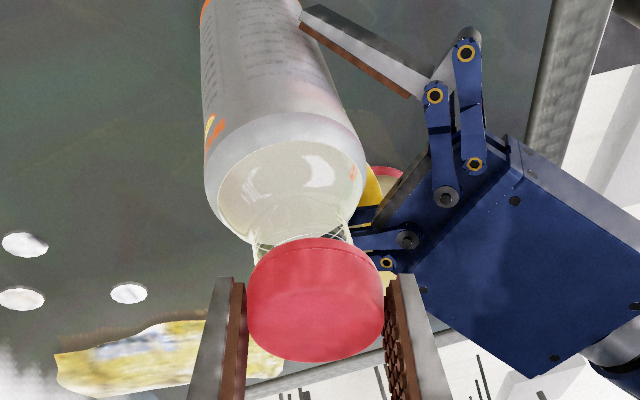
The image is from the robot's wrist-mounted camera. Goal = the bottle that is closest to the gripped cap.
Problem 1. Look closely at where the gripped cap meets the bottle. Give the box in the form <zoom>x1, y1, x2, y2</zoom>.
<zoom>220, 140, 420, 340</zoom>
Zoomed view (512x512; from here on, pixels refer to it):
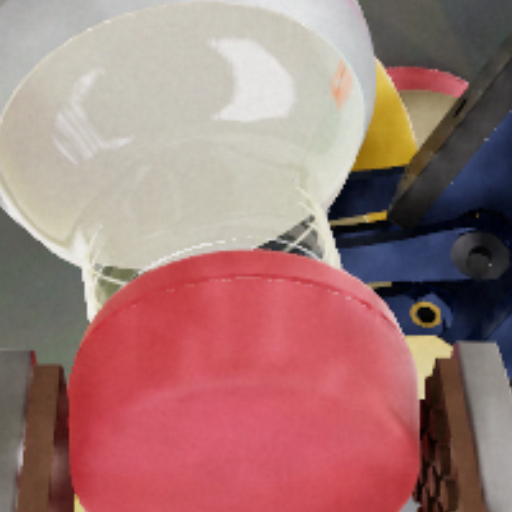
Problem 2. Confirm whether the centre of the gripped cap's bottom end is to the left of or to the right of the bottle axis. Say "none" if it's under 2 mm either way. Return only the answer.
none
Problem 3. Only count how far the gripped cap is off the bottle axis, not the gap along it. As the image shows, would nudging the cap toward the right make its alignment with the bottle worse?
Yes
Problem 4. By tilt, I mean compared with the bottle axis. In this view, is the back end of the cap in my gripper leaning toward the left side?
Yes
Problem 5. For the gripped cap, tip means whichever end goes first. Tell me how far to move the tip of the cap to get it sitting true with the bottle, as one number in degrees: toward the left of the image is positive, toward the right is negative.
9°
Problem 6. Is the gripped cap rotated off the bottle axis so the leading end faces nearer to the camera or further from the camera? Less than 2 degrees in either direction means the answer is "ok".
Further
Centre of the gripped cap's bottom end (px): (242, 353)
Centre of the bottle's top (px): (221, 317)
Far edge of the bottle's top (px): (236, 382)
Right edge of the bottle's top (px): (341, 289)
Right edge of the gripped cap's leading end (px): (400, 335)
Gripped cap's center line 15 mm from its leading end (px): (246, 463)
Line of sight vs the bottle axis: 55 degrees
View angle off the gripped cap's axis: 51 degrees
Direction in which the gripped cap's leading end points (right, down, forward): [-0.04, -0.66, 0.75]
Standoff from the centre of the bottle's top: 5.6 mm
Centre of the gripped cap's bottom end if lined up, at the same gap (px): (230, 355)
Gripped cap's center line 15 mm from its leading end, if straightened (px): (268, 468)
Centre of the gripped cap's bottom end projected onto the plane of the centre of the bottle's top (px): (233, 315)
